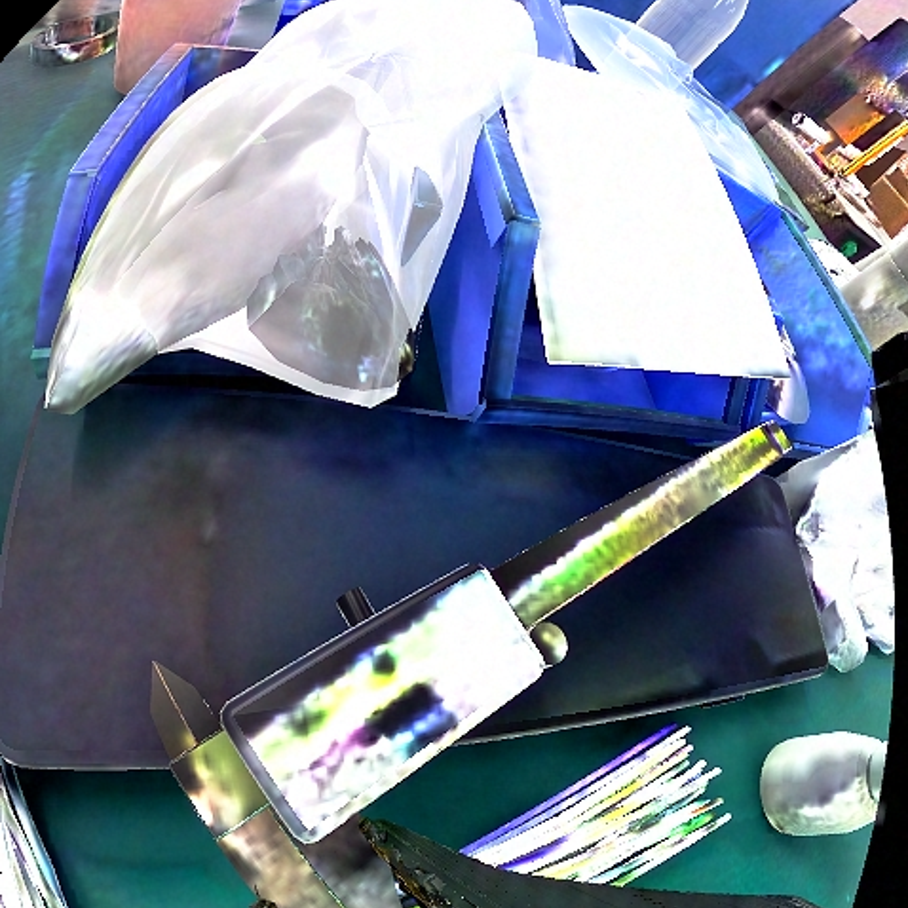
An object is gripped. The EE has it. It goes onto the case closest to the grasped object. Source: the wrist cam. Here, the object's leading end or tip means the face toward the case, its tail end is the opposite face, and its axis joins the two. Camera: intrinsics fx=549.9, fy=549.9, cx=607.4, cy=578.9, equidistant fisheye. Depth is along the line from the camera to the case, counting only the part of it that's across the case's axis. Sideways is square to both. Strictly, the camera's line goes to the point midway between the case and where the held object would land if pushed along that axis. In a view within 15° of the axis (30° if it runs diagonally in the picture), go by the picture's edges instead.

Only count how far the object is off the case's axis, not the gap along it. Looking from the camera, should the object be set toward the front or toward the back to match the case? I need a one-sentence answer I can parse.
It should be set toward the front.

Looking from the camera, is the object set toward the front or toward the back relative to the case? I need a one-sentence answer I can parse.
It is set toward the back.

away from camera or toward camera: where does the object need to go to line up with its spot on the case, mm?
toward camera, 12.2 mm

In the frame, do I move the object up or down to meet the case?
up
